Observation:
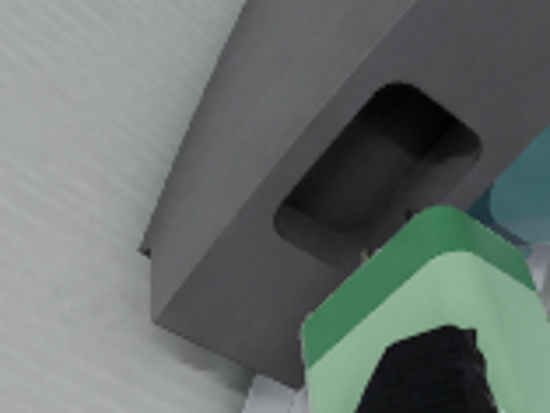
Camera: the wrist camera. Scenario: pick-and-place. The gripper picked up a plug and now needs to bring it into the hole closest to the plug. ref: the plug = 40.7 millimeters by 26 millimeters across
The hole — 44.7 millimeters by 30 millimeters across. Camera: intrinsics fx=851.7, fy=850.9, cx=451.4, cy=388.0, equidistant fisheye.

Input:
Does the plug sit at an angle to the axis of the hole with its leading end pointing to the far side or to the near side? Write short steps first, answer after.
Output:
Leading end at (395, 235)
20 mm back along its center line: (413, 307)
If it were straight, that would be at (420, 293)
The difference has a component of 10.6 px to the far side
At about 4.26 px/mm, that's 10.6 / 4.26 = 2.5 mm
Its rear end leans asin(2.5 / 20) = 7° that way, so its leading end points to the near side
So: near side
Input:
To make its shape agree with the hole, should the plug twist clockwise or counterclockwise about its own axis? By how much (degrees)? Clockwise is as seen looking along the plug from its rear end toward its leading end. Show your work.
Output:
Across its leading end, its midline runs from (371, 257) to (419, 212)
Matched to the hole, that would run from (371, 257) to (420, 212)
So it's rolled about 1° counterclockwise
So: clockwise, 1°
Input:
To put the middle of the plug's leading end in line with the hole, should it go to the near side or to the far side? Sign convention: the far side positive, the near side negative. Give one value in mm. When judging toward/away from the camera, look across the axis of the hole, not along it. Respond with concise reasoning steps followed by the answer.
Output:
Leading end at (395, 235), hole at (377, 185)
Gap along the axis ≈ 20.7 mm
Pushed straight in, it lands at (374, 185)
Its miss has a component of 1.0 px to the near side
Scale that way ≈ 3.9 px/mm
Offset = 1.0 / 3.9 = 0.3 mm
So: 0.3
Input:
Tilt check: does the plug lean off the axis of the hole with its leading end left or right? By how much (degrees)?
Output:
right, 6°
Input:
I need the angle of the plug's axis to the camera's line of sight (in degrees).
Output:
42°
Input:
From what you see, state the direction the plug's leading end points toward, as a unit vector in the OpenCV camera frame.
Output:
[-0.21, -0.78, 0.60]
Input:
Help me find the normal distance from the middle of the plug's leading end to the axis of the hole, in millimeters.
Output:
0.8 mm
